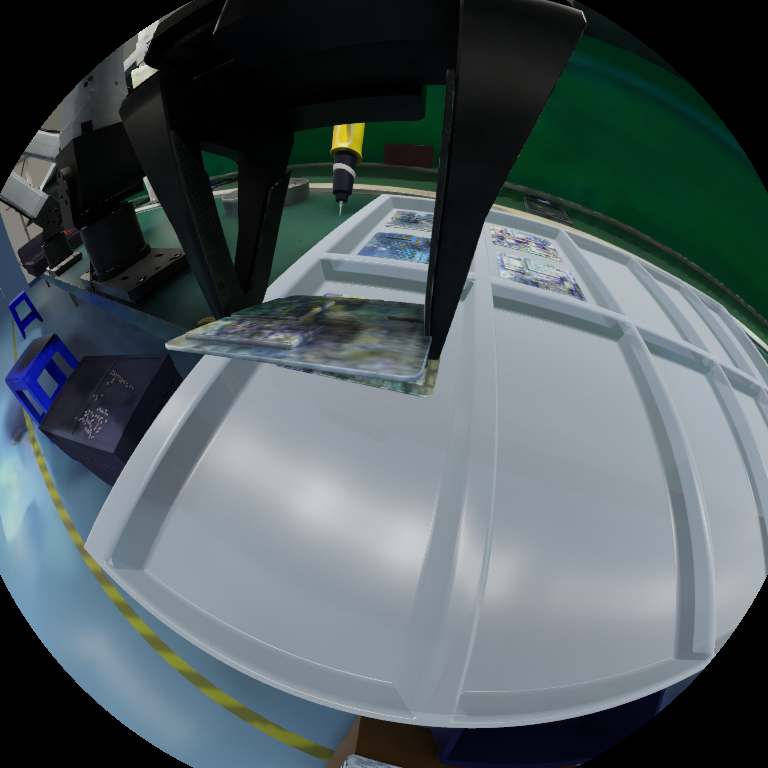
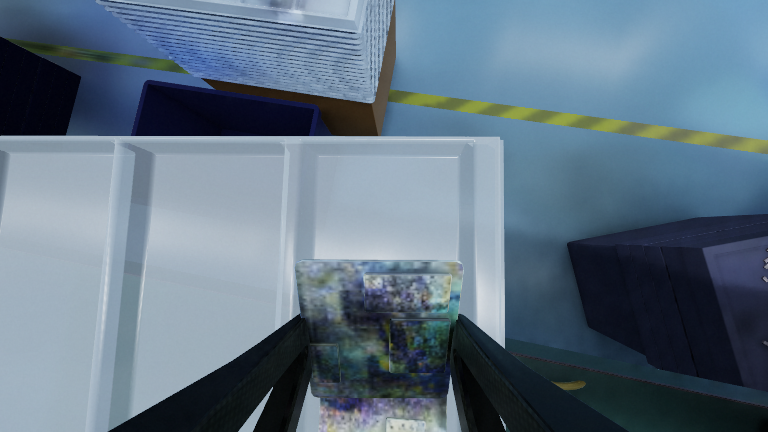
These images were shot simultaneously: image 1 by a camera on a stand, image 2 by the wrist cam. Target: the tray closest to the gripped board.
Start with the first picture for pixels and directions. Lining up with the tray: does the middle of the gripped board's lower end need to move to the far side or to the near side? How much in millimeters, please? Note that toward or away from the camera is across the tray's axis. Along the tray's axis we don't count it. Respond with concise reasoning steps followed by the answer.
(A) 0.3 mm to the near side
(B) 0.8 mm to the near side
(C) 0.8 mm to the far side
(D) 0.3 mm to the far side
The first picture: leading end at (326, 320), tray at (335, 375)
The second picture: leading end at (379, 335), tray at (381, 314)
Let g be the gap along the axis, d the offset away from the first picture's camera, and s the offset to the right in the first picture
s ≈ -0.5 mm
In the first picture it looks 15.4 mm out along the axis: 0.7 g + 0.72 d = 15.4
In the second picture it looks 0.9 mm across the axis (right is positive): 0.6 d - 0.8 s = 0.9
Solving: g = 21.1 mm, d = 0.8 mm
So: B

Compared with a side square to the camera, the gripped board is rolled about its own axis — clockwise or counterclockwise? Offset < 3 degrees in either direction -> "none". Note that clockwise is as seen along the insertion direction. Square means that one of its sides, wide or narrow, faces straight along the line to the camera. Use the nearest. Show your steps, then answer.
Across its leading end, its midline runs from (243, 314) to (434, 331)
Square to the camera, that would run from (224, 324) to (428, 320)
So it's rolled about 23° clockwise
So: clockwise

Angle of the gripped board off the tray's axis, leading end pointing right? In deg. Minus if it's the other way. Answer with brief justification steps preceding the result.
Leading end at (326, 320)
10 mm back along its center line: (326, 283)
If it were straight, that would be at (322, 288)
The difference has a component of 4.5 px right
At about 3.87 px/mm, that's 4.5 / 3.87 = 1.2 mm
Its back end leans asin(1.2 / 10) = 7° that way, so its leading end points left
So: -7

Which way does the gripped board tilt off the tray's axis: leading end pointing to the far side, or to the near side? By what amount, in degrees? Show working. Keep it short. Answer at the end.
If it were straight, the gripped board would be seen about 55° from end-on
It's seen about 77° from end-on
Its back end leans 77 - 55 = 22° to the far side, so its leading end points to the near side
So: near side, 22 degrees

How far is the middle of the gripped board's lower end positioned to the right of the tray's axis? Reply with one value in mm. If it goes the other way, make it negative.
-0.5

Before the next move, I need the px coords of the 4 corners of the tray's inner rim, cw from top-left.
(319, 257), (476, 278), (414, 717), (102, 561)

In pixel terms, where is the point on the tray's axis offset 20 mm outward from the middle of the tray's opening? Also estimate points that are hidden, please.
(329, 325)

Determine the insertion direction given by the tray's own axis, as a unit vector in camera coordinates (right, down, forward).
[-0.02, 0.67, 0.74]

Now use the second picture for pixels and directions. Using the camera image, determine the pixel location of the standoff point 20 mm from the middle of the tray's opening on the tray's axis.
(377, 332)

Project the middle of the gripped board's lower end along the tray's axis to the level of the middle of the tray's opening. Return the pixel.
(382, 315)

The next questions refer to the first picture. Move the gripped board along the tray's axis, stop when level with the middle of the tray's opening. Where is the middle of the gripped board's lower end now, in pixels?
(333, 374)
